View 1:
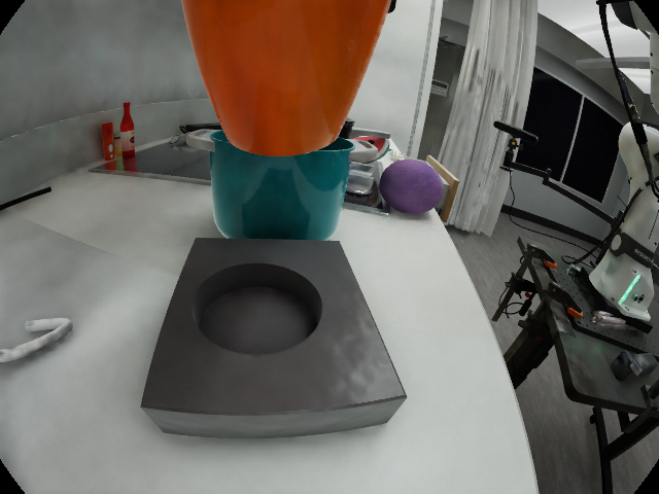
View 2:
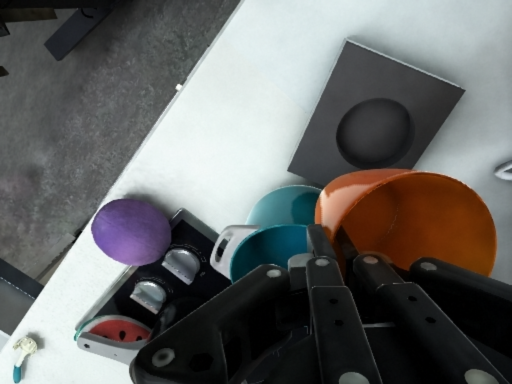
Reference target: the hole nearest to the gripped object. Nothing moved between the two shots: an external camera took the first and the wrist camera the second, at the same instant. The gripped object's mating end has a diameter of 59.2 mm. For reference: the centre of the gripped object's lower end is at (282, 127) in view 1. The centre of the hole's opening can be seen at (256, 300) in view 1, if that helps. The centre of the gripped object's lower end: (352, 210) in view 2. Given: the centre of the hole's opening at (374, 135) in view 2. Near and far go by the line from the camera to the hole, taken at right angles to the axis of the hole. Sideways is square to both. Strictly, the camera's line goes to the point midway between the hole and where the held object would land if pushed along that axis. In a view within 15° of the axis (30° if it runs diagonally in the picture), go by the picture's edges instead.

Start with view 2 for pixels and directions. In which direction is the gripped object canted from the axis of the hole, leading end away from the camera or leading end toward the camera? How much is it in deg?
away, 11 degrees
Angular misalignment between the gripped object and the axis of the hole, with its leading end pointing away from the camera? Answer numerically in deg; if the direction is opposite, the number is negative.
11
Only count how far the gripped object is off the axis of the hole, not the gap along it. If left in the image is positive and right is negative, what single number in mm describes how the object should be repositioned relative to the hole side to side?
-28.5 mm
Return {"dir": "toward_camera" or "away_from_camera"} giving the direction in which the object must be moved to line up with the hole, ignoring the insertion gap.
{"dir": "toward_camera"}
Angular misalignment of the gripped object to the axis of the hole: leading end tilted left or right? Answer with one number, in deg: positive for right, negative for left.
-18
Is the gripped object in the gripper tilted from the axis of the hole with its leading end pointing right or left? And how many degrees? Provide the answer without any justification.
left, 18 degrees
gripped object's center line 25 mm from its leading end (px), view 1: (283, 75)
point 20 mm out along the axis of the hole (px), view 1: (256, 265)
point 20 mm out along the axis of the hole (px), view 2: (378, 144)
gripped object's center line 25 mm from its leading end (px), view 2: (367, 221)
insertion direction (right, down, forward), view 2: [0.16, -0.48, 0.86]
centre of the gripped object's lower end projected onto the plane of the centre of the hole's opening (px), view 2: (345, 166)
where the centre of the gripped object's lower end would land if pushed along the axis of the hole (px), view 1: (273, 260)
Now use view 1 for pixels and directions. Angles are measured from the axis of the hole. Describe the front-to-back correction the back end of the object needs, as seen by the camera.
Leaning away from the camera
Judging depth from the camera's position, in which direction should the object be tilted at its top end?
Away from the camera's position
